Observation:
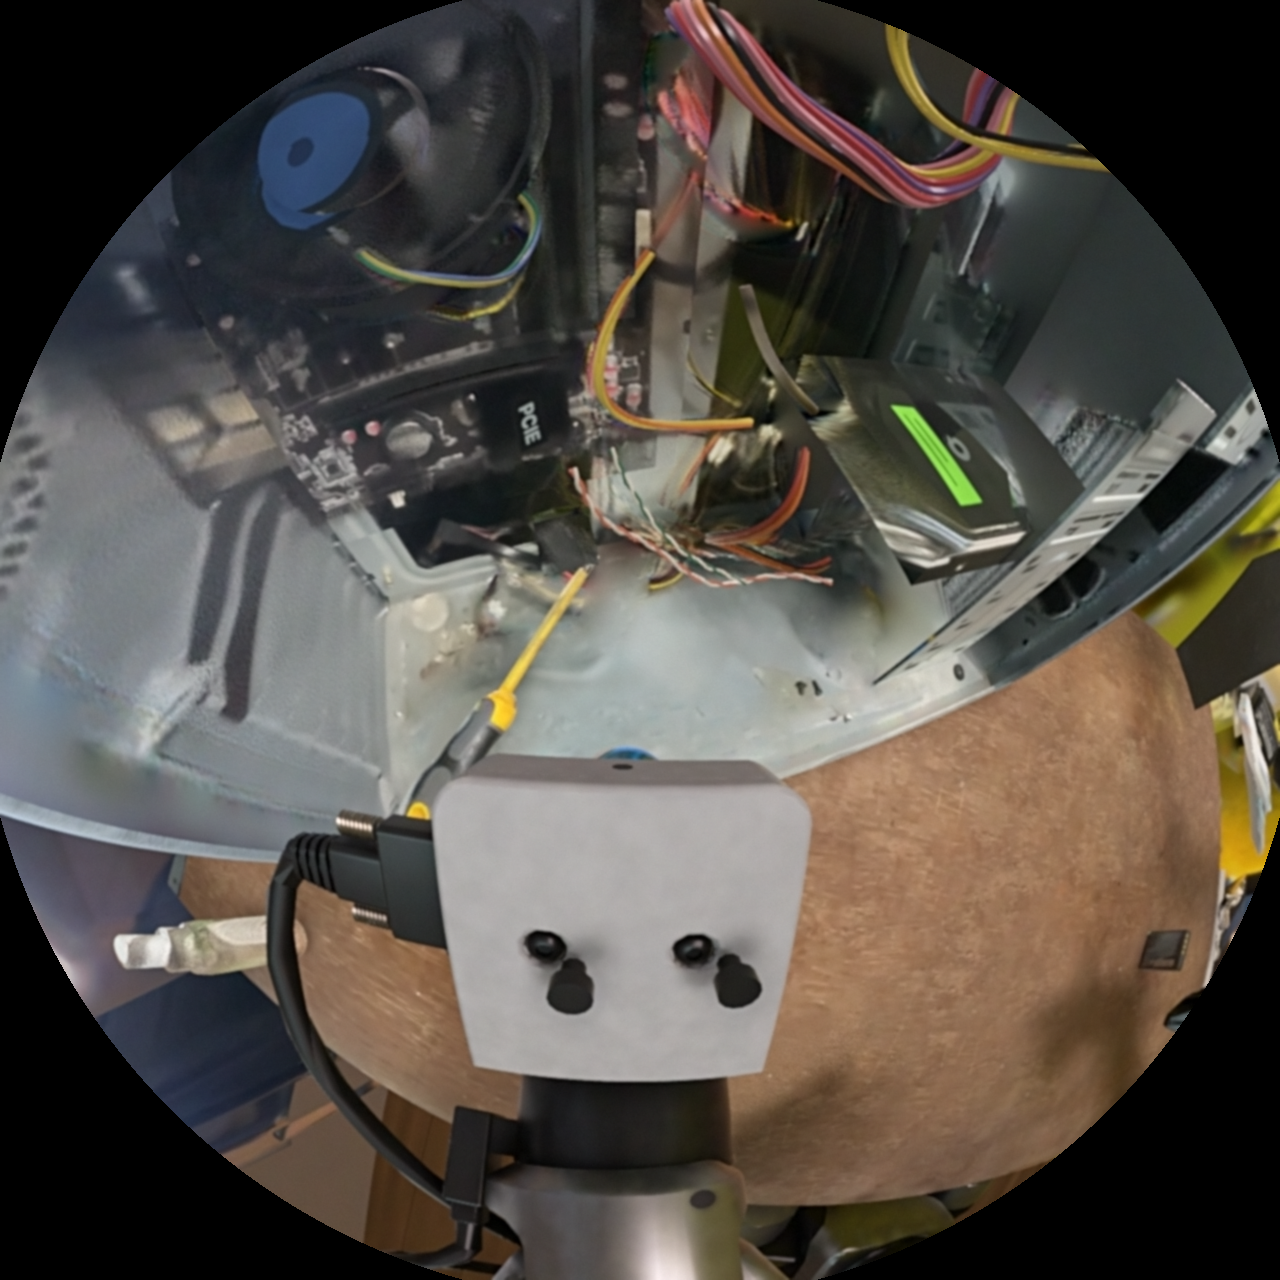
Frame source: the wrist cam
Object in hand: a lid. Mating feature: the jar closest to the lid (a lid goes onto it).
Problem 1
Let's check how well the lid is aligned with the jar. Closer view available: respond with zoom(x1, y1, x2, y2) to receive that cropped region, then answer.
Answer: zoom(520, 680, 720, 880)
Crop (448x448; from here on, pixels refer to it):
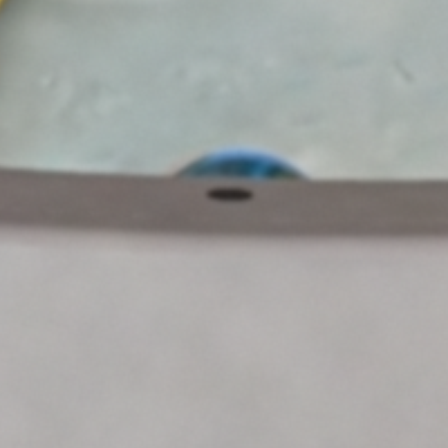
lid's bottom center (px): x=239, y=248
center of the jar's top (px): x=213, y=216
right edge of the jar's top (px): x=283, y=217
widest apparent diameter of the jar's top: 139 px
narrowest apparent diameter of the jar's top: 133 px
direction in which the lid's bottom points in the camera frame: [-0.04, 0.15, 0.99]
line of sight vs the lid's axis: 10°
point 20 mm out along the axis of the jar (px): x=210, y=201
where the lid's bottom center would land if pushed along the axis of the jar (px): x=240, y=263
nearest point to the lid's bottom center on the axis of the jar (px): x=208, y=194

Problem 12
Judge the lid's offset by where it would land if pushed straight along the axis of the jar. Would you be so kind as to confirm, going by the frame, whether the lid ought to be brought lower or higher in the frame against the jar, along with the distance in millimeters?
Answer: Higher, 9.2 mm

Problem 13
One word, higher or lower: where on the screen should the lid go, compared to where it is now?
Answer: higher

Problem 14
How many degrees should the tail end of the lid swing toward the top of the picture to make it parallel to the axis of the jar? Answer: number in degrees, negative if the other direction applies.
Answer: 16

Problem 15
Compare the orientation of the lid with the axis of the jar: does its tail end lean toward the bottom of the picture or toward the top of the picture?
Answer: down
